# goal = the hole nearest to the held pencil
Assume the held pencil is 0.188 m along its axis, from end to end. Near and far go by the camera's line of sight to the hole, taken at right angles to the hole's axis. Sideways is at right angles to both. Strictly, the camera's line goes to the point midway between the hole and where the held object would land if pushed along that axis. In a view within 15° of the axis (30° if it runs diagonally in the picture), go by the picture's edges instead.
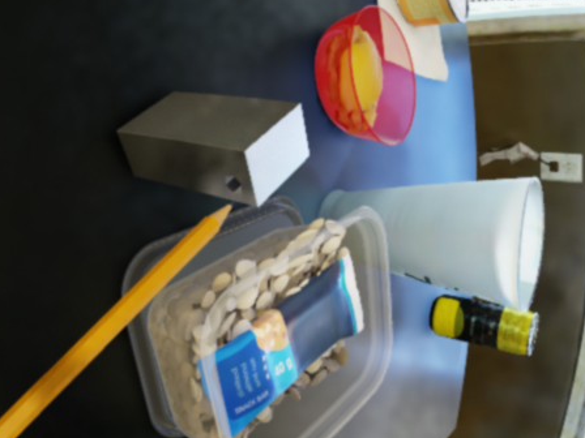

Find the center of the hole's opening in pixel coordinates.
x=233, y=184
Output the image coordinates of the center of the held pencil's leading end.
x=233, y=202
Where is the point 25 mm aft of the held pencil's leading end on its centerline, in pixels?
x=199, y=236
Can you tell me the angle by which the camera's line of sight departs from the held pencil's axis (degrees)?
51
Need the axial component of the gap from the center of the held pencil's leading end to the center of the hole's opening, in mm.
13.6
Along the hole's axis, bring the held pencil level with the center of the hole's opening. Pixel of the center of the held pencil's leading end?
x=251, y=185
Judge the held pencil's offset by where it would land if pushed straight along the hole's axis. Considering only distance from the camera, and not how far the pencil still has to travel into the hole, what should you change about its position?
Move it farther from the camera
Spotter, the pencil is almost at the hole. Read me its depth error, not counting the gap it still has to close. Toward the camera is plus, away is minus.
+9.1 mm
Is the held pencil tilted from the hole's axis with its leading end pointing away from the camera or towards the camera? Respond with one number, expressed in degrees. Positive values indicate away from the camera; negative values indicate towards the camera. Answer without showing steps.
3
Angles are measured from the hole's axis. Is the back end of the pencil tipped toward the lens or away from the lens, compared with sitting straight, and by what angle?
Toward the lens, 3°
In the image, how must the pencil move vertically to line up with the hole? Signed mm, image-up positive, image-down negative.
+6.0 mm
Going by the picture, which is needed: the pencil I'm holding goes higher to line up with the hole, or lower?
higher
